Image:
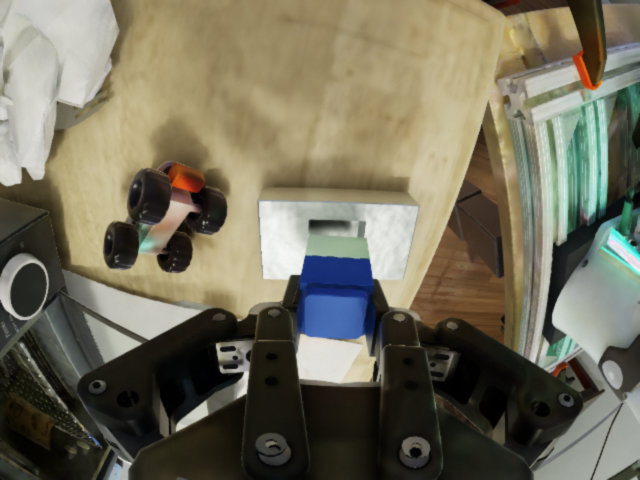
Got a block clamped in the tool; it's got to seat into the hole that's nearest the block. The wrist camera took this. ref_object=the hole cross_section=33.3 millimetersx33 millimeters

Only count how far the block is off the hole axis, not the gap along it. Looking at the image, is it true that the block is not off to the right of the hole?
Yes
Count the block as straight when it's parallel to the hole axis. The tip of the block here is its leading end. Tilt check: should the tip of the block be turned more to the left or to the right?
left
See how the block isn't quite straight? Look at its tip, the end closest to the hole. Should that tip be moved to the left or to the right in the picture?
Left
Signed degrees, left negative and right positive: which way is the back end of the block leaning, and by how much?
-6°
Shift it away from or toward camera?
Toward
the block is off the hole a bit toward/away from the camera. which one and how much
away, 3 mm
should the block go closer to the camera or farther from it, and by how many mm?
closer to the camera, 3 mm
